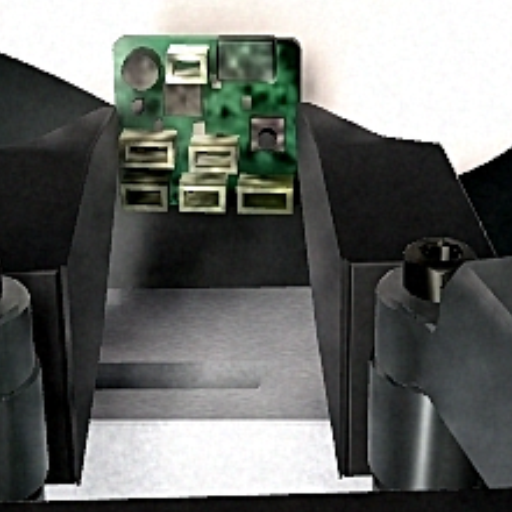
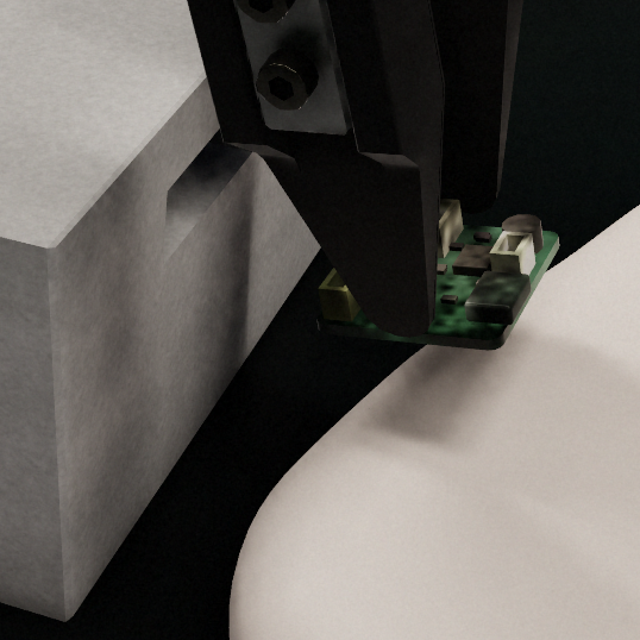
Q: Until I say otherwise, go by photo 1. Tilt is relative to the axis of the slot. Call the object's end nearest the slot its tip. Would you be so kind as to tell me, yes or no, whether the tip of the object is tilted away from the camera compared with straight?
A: Yes
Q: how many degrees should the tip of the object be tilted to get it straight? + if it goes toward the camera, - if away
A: +12°
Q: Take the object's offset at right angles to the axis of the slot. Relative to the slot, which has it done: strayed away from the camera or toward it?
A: away
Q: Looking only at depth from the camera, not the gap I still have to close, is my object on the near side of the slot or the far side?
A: It's on the far side.
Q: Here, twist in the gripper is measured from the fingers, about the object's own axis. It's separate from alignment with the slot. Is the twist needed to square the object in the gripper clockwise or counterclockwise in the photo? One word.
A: counterclockwise
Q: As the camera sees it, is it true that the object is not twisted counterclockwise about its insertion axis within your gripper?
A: Yes
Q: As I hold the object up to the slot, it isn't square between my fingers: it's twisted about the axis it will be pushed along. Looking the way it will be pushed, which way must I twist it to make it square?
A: Counterclockwise
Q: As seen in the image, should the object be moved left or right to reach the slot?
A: Left
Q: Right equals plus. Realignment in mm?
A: -7.3 mm
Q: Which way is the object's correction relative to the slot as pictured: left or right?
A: Left
